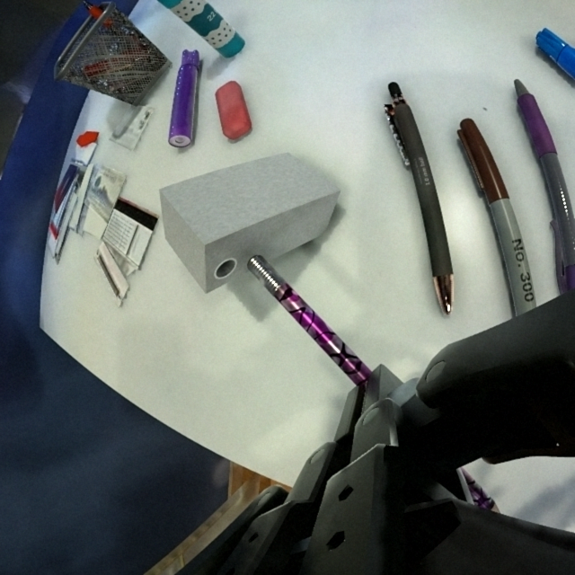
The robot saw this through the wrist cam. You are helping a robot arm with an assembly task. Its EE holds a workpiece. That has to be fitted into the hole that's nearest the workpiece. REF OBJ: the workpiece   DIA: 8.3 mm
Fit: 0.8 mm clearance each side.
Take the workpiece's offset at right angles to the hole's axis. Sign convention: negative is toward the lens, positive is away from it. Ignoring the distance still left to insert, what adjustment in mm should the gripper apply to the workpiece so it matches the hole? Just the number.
-4

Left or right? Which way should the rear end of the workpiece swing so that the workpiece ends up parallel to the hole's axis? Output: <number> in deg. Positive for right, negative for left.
0

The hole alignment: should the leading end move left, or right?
Left

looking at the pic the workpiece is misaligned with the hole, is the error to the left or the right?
to the right

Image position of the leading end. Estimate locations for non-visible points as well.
(253, 260)

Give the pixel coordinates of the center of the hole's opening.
(225, 268)

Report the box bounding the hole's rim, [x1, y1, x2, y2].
[216, 259, 235, 277]

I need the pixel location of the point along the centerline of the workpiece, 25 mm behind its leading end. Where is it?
(291, 301)

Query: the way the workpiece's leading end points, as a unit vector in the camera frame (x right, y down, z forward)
[-0.64, -0.68, 0.35]

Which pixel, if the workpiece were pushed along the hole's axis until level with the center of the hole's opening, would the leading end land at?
(248, 255)

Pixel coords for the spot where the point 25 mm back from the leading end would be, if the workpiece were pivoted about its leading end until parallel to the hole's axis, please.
(291, 301)

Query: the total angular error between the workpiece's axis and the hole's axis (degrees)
0
